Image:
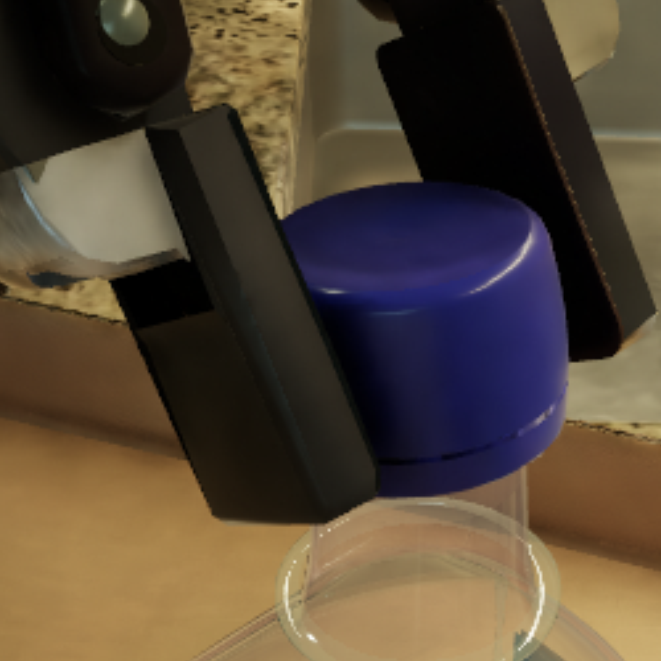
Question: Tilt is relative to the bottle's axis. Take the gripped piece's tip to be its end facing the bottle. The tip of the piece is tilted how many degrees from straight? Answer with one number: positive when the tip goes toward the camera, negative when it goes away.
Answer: +6°
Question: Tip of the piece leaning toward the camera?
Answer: Yes
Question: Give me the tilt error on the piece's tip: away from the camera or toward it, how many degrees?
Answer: Toward the camera, 6°
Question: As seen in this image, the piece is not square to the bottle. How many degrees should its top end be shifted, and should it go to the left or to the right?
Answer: 6 degrees, to the right
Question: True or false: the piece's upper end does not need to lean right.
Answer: false
